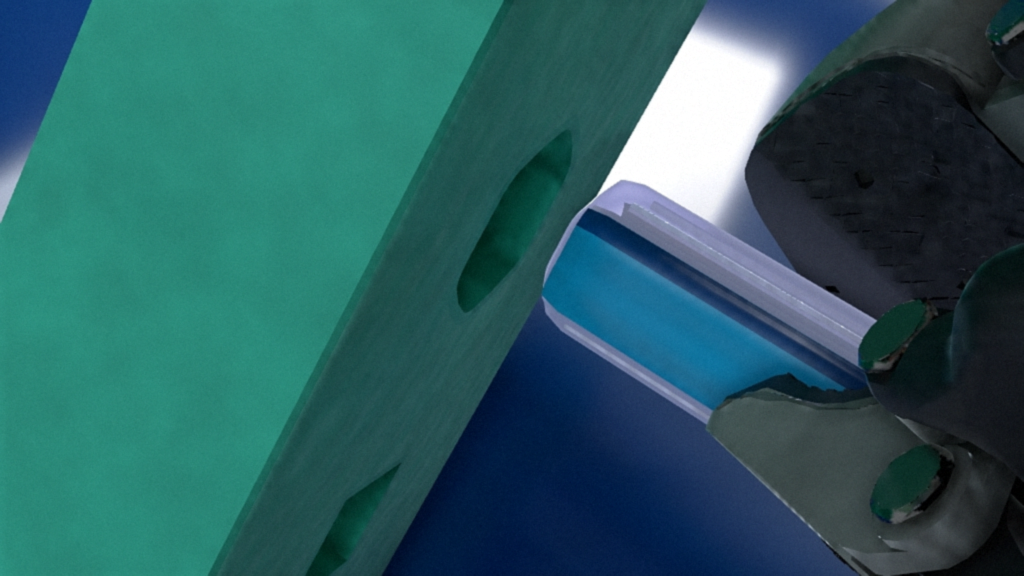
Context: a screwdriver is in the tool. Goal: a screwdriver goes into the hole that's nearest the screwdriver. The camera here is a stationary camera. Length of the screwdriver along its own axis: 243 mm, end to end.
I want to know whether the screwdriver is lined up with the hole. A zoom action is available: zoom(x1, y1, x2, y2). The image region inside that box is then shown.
zoom(420, 40, 850, 470)
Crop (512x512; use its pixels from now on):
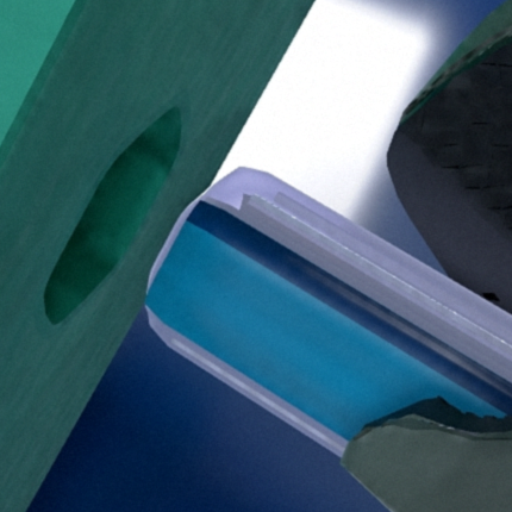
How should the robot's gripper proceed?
Swing the screwdriver's tail end 4.8° farther from the camera, pivoting on its leading end. Move the screwdriver 2.0 mm down in the image and 3.8 mm closer to the camera. Then slide it straight in.
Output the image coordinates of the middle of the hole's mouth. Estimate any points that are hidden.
[115, 217]
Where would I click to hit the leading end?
[182, 238]
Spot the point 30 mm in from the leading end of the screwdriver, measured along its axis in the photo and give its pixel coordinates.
[410, 378]
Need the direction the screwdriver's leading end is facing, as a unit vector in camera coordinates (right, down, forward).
[-0.81, -0.52, 0.28]
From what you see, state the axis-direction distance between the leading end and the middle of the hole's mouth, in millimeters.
7.2 mm
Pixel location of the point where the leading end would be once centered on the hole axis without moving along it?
[168, 250]
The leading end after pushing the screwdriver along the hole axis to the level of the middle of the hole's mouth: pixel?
[130, 206]
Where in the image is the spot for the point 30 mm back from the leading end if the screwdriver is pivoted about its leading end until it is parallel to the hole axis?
[410, 379]
